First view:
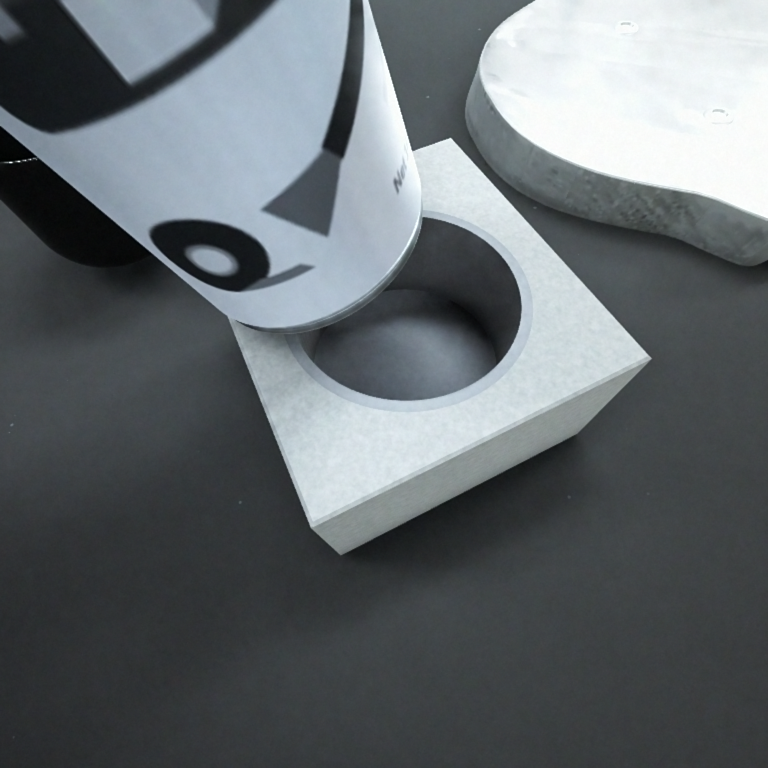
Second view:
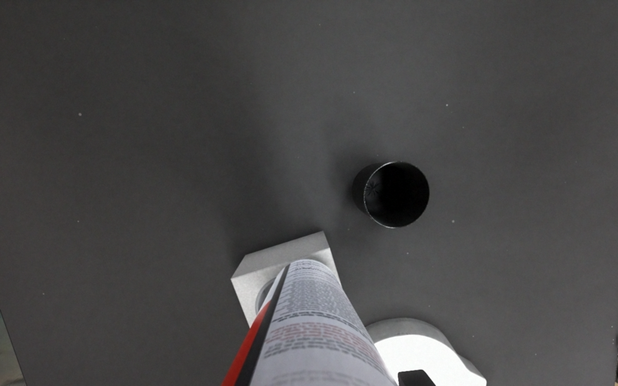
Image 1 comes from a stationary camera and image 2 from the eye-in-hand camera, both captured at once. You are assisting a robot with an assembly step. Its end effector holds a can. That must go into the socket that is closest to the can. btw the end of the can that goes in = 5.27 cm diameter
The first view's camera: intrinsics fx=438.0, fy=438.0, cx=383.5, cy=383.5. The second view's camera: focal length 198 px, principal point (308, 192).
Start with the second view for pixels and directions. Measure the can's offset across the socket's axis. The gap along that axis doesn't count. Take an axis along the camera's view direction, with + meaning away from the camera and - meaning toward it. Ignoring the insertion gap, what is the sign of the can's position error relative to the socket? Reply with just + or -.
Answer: -
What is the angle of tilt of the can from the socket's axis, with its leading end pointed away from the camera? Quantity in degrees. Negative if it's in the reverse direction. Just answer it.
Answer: 16
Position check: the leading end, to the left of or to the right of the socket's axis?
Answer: Right
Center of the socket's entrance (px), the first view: (405, 297)
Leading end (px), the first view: (311, 234)
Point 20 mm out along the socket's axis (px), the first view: (406, 232)
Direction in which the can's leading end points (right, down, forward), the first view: [0.30, 0.38, 0.88]
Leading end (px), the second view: (306, 292)
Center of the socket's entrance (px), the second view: (290, 306)
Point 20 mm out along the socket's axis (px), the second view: (288, 325)
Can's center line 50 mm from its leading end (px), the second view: (306, 325)
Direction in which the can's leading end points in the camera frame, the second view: [-0.02, 0.15, 0.99]
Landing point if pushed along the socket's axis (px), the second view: (305, 285)
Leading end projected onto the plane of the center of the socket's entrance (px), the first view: (319, 266)
